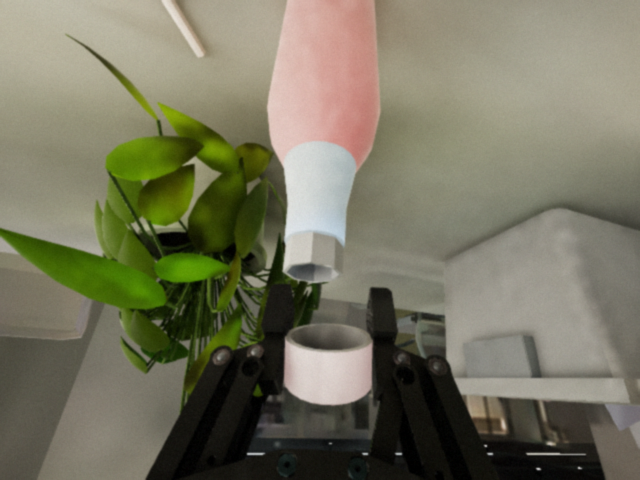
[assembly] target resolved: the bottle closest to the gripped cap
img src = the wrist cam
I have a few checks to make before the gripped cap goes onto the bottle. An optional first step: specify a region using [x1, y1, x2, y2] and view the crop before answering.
[220, 190, 460, 430]
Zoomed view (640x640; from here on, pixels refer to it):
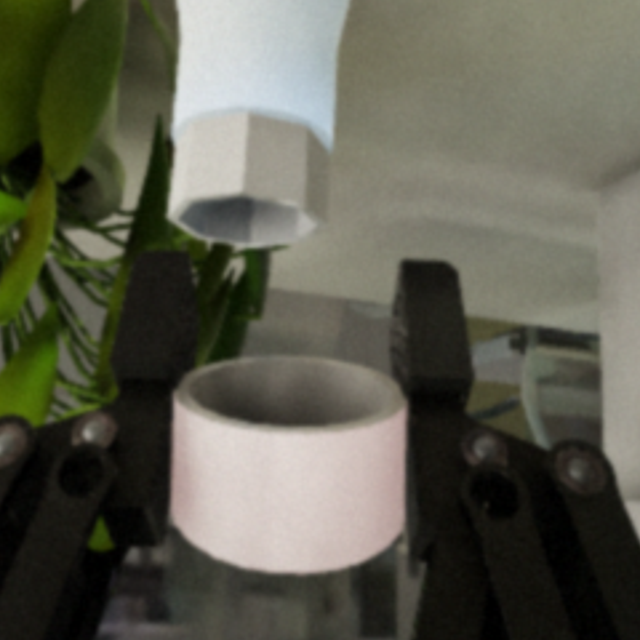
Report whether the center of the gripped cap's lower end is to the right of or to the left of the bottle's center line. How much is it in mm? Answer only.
Right, 7.3 mm
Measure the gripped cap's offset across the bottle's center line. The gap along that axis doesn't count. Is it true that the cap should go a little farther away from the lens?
Yes
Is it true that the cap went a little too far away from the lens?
No
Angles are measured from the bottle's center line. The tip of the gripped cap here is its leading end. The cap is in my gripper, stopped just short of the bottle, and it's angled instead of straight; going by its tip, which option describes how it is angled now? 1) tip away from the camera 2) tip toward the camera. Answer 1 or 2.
2
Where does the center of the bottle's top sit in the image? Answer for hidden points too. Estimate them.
[247, 222]
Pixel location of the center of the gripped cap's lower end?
[290, 389]
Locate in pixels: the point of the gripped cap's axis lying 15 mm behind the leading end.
[287, 504]
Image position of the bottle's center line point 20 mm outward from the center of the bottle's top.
[238, 354]
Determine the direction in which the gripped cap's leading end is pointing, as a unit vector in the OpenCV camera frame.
[0.02, -1.00, 0.00]
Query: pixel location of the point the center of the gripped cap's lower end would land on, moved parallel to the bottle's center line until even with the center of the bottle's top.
[297, 203]
